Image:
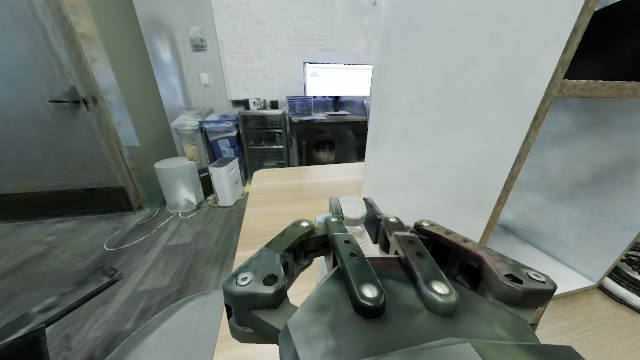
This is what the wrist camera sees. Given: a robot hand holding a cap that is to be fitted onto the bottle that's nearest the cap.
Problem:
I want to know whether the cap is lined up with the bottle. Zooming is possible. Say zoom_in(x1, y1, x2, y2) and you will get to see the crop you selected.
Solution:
zoom_in(300, 180, 400, 280)
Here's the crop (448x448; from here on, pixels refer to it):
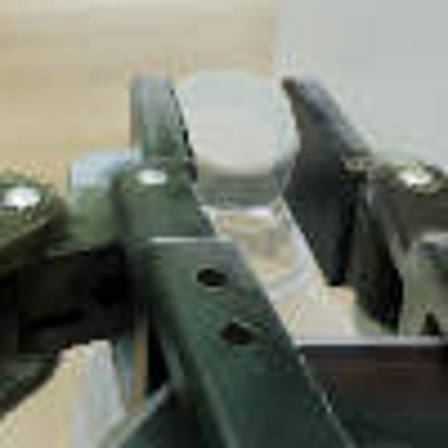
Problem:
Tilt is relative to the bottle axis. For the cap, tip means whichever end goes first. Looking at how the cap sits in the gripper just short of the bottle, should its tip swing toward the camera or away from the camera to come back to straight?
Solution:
Its tip should swing 16° toward the camera.
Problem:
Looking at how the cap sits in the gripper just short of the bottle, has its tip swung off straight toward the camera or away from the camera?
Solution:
Its tip has swung 16° away from the camera.
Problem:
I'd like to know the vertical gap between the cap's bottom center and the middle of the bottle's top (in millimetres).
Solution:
11.5 mm
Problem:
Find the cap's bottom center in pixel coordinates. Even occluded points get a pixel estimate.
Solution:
(225, 155)
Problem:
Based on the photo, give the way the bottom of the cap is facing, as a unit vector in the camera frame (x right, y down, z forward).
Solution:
[-0.03, 0.76, 0.65]
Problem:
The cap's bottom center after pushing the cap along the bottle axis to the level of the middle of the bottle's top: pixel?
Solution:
(221, 204)
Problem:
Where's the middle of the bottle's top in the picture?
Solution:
(243, 199)
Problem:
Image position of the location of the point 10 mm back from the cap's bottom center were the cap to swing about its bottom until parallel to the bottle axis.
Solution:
(229, 109)
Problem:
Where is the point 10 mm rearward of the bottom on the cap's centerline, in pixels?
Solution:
(232, 120)
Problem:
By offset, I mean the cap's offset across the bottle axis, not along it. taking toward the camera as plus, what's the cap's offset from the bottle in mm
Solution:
+2.6 mm
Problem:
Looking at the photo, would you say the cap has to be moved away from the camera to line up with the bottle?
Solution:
Yes
